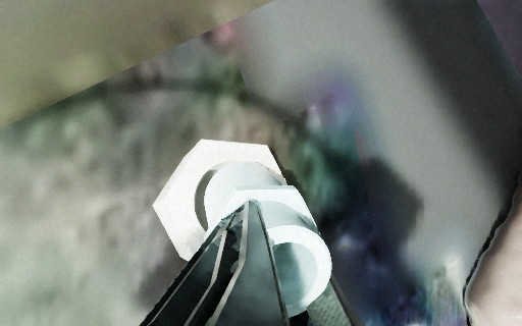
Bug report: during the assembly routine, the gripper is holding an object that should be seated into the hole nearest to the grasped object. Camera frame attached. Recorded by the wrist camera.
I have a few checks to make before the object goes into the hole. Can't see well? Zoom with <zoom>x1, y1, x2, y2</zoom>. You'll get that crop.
<zoom>120, 76, 370, 326</zoom>
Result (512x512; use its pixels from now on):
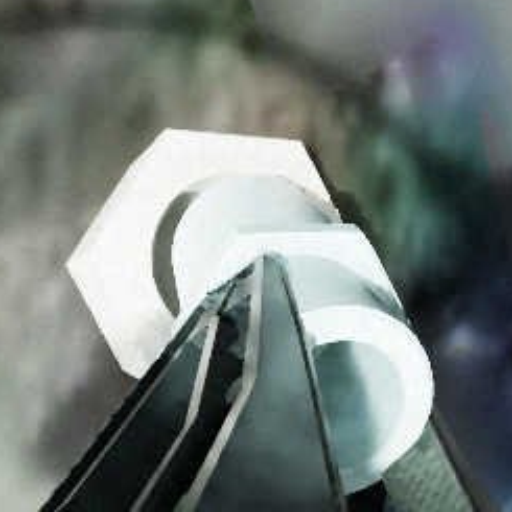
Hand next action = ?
Tilt the object's rear end 19.4° up in the image and 12.8° away from the camera, pivoting on its leading end. Then push it straight in.
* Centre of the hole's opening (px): [235, 256]
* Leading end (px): [250, 250]
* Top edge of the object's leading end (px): [240, 175]
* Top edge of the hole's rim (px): [220, 173]
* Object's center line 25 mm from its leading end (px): [275, 296]
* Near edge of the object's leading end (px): [172, 259]
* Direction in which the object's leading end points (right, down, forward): [-0.22, -0.21, 0.95]
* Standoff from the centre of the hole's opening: 8.7 mm
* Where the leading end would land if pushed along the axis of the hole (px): [237, 253]
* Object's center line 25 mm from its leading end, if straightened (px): [299, 241]
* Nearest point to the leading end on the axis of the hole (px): [248, 254]
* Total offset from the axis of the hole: 0.8 mm
